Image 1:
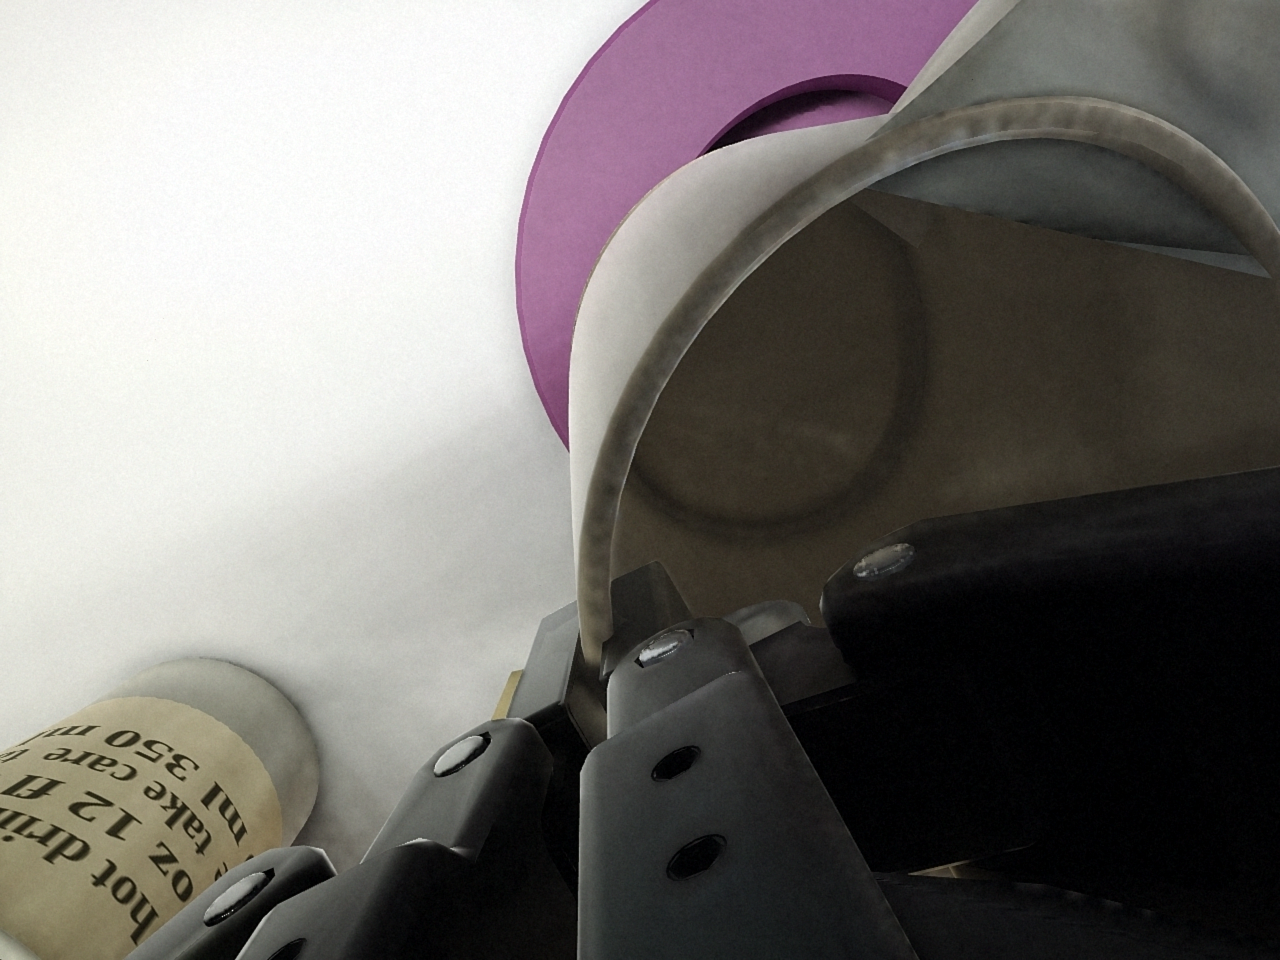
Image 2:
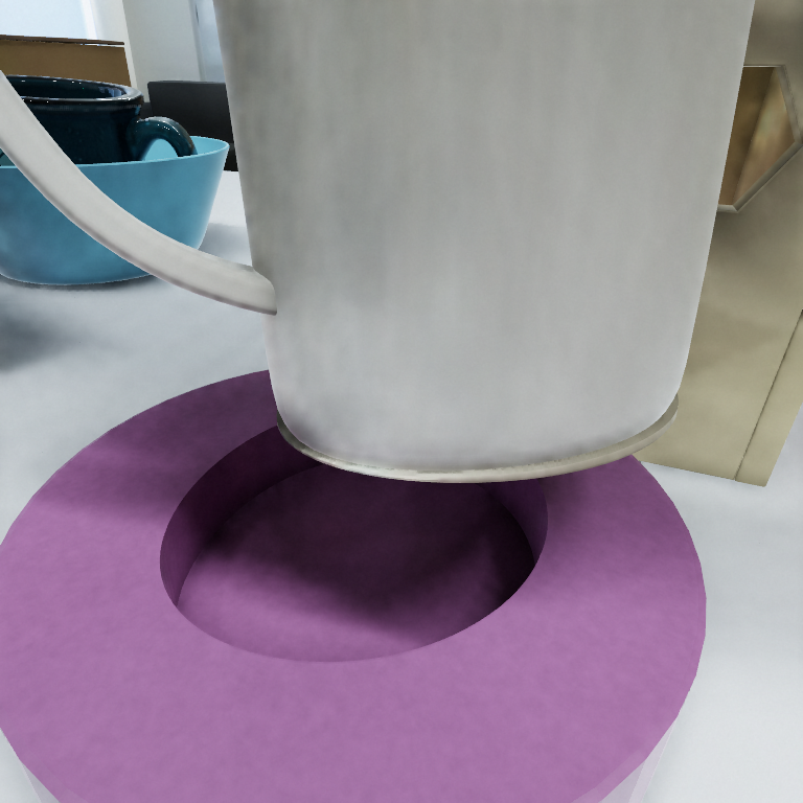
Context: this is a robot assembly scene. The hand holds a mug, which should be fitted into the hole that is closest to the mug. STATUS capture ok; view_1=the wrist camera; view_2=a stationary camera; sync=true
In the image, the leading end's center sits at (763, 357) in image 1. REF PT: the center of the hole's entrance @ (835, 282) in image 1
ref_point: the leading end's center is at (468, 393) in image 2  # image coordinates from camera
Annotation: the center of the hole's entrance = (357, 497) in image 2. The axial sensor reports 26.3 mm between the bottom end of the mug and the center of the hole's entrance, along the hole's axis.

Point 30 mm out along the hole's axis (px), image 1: (861, 284)
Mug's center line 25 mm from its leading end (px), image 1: (795, 386)
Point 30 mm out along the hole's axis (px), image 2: (355, 379)
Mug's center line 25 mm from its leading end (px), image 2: (470, 270)
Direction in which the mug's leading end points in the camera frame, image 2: [0.02, 0.94, 0.33]
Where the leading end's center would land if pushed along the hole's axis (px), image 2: (458, 494)
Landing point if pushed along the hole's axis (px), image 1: (753, 347)

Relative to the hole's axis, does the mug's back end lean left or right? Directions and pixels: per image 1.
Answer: Right

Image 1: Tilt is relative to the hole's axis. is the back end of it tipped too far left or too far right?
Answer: right

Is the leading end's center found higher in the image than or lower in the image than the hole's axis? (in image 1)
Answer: Lower

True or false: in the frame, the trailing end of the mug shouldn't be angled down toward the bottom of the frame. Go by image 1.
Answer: True

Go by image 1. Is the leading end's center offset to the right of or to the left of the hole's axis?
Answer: Left

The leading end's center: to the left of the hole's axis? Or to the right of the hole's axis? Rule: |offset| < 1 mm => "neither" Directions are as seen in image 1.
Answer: Left

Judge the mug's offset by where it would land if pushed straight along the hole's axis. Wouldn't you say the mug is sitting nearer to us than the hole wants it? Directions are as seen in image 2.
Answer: No

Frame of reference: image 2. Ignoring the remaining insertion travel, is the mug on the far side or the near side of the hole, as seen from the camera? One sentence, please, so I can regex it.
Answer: It is on the far side.

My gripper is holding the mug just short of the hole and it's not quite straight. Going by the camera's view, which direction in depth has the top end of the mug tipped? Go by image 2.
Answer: Away from the camera
